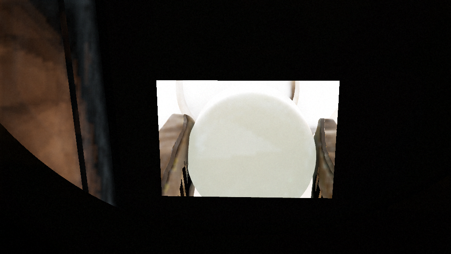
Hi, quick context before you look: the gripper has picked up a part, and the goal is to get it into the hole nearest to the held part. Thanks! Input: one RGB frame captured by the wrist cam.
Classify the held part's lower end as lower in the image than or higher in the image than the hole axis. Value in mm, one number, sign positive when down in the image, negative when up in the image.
15.1
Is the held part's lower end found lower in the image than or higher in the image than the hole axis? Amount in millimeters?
lower, 15.1 mm
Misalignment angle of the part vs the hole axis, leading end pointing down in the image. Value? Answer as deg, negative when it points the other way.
-0.8
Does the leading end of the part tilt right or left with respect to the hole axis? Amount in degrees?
left, 0.6°
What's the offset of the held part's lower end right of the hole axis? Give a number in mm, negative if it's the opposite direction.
4.1
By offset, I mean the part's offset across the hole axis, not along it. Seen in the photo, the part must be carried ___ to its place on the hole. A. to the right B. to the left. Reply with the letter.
B
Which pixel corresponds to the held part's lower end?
[250, 141]
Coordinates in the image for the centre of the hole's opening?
[237, 88]
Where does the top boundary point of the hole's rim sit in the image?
[237, 25]
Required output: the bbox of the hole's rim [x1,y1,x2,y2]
[175, 25, 299, 149]
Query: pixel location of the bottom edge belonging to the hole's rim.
[236, 149]
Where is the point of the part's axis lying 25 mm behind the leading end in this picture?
[251, 162]
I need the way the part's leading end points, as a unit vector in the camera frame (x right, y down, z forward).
[0.04, -0.17, 0.98]
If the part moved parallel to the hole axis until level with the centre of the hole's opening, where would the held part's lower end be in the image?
[250, 138]
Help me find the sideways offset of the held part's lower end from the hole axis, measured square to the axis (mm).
15.7 mm
